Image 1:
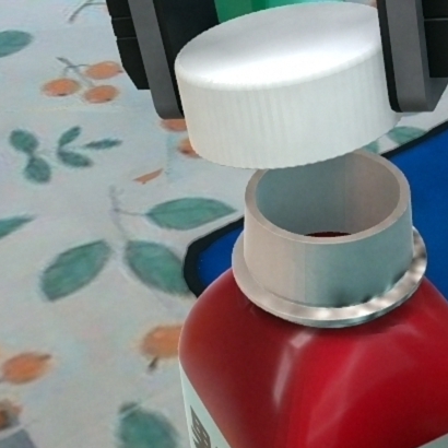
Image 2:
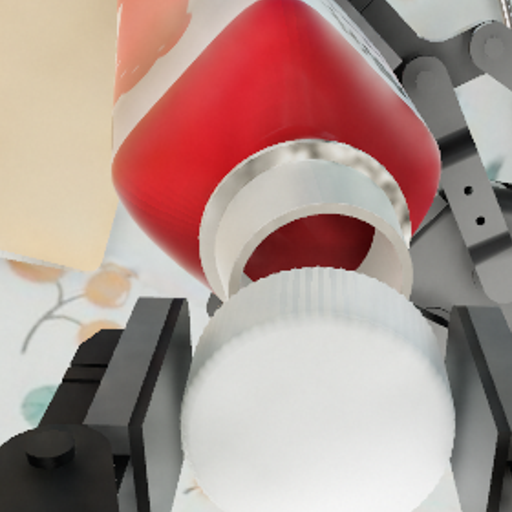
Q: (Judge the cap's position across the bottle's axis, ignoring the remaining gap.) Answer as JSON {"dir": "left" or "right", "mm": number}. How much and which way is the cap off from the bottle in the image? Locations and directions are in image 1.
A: {"dir": "left", "mm": 5.4}
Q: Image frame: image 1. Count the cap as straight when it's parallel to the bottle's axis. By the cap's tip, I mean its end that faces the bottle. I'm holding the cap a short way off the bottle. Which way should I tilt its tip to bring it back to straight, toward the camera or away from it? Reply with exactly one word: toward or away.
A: away
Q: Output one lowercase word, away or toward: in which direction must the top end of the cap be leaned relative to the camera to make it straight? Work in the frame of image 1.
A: toward
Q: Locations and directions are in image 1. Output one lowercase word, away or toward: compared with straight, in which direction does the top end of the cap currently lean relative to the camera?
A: away
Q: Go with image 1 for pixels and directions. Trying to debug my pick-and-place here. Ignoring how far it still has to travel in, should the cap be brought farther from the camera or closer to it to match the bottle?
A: Farther
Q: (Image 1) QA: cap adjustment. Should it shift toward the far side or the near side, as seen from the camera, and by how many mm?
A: Far side, 3.8 mm
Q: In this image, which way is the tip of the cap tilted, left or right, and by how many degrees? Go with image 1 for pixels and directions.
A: Right, 8 degrees
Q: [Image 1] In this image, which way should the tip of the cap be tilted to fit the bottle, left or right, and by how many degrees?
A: Left, 8 degrees
